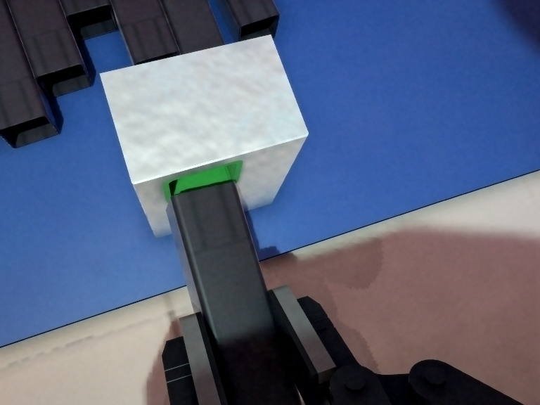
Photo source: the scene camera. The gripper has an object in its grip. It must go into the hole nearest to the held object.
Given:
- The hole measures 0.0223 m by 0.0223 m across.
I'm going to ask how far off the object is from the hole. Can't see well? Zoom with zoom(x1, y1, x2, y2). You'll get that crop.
zoom(90, 95, 400, 405)
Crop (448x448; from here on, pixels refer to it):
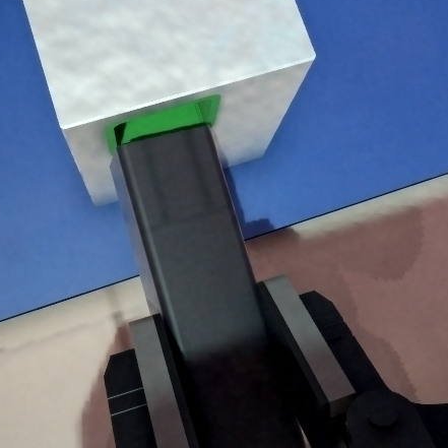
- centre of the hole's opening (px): [163, 127]
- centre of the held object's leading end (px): [157, 145]
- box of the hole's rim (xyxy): [113, 97, 212, 153]
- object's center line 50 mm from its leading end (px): [220, 361]
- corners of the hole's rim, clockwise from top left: [113, 125], [212, 97], [206, 128], [118, 153]
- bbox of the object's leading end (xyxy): [108, 122, 211, 167]
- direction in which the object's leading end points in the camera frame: [-0.29, -0.94, 0.15]
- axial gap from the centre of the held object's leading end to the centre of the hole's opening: 4 mm
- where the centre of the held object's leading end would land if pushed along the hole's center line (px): [152, 130]
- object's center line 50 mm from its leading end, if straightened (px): [227, 360]
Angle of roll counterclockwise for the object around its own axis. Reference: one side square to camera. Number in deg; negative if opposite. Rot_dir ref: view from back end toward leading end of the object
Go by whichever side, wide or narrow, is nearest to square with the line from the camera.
-12
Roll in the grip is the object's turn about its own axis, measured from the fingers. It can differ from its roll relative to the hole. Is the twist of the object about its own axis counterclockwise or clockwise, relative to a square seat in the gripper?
clockwise
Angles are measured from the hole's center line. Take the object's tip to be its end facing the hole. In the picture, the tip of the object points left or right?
right
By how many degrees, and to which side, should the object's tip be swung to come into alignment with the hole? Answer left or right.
2 degrees, left
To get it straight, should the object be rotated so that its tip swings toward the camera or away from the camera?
Away from the camera
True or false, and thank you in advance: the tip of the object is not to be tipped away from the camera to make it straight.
False
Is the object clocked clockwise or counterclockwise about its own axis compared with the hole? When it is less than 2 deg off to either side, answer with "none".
clockwise
